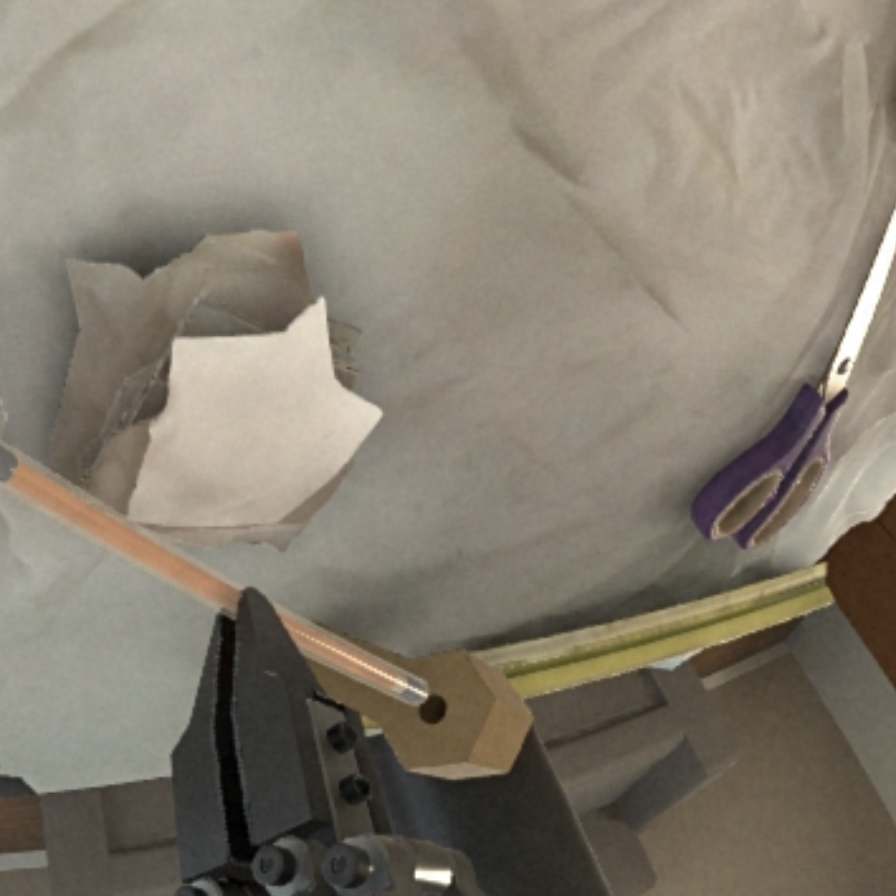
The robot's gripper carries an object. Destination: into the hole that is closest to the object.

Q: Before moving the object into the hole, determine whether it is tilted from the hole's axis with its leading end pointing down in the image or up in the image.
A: down

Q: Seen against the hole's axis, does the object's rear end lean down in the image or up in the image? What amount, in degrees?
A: 2° up

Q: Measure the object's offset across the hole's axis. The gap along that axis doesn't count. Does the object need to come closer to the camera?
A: No.

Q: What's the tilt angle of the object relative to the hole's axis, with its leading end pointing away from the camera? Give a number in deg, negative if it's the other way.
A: -8

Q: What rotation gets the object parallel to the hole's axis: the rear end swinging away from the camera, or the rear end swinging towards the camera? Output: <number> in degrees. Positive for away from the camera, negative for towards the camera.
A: -8
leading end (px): (418, 693)
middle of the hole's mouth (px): (432, 709)
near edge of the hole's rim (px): (445, 714)
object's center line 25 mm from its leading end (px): (362, 666)
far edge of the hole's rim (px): (420, 704)
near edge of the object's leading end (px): (429, 697)
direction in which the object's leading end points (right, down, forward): [0.65, 0.52, 0.55]
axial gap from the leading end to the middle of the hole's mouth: 26.2 mm
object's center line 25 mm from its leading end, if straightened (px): (371, 673)
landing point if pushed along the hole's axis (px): (458, 709)
